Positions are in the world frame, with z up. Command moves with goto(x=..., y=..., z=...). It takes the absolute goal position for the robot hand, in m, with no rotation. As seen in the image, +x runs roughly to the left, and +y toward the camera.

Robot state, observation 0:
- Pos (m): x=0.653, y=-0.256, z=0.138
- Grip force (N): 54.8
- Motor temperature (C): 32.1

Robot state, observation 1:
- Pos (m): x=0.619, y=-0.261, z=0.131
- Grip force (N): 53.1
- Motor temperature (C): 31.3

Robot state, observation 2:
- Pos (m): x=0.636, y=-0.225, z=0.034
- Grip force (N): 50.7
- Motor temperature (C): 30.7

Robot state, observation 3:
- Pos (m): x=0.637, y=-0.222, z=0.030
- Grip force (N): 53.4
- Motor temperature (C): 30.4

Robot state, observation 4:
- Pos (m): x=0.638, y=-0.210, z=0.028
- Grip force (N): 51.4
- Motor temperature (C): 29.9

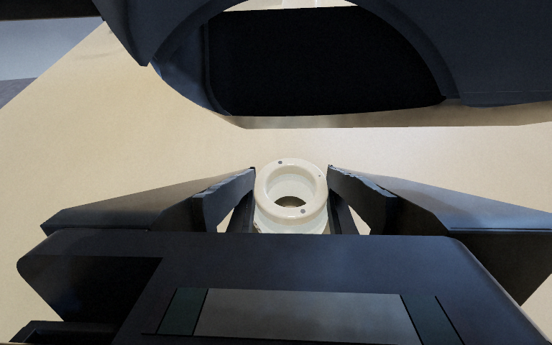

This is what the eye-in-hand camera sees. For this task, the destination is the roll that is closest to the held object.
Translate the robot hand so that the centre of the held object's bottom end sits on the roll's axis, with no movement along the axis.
goto(x=0.638, y=-0.208, z=0.028)
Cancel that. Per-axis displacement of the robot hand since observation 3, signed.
x=0.001, y=0.012, z=-0.002
